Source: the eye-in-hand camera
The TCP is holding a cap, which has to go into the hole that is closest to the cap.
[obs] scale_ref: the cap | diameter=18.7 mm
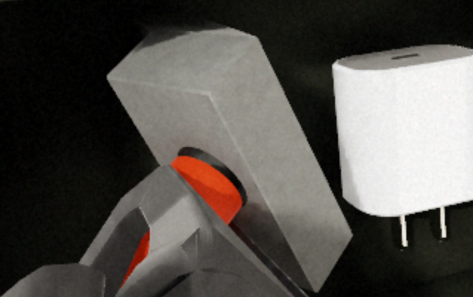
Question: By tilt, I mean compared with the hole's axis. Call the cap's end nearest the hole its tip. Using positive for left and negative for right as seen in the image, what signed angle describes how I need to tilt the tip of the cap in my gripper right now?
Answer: -3.7°

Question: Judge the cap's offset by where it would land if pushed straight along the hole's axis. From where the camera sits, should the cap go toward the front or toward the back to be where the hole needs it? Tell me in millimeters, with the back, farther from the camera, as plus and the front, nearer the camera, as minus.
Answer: -2.7 mm

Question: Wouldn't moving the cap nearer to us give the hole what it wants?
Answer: Yes
